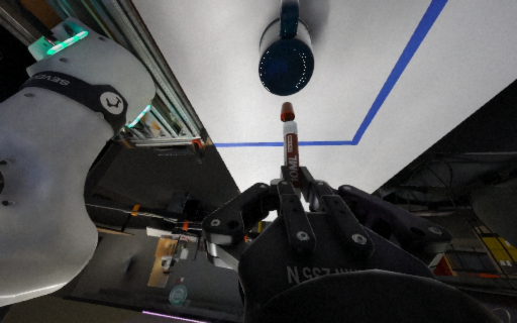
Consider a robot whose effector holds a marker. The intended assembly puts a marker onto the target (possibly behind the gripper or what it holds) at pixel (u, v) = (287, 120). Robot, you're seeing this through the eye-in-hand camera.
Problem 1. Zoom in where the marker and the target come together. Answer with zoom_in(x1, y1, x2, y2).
zoom_in(230, 70, 340, 180)
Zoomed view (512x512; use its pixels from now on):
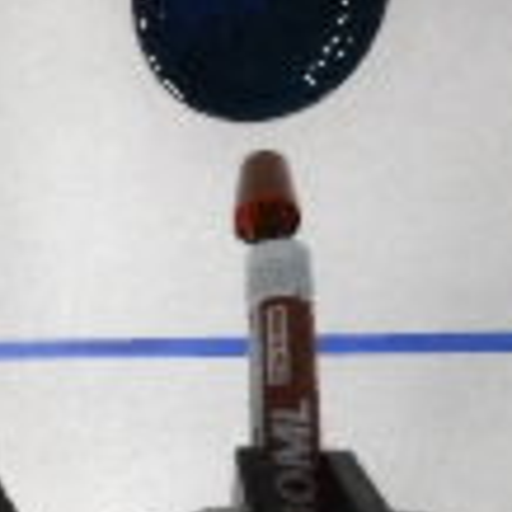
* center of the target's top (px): (266, 235)
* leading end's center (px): (277, 256)
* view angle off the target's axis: 42°
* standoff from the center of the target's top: 6 mm
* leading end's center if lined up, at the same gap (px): (267, 250)
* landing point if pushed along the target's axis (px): (276, 241)
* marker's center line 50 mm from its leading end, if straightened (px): (285, 406)
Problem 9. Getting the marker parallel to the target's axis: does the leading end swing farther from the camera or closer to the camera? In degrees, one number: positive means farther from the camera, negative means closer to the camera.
+14
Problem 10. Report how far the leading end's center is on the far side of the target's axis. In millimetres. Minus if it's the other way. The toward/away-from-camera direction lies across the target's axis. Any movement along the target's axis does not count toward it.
+3
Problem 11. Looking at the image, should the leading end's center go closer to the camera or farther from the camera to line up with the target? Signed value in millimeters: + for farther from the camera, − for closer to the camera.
-3
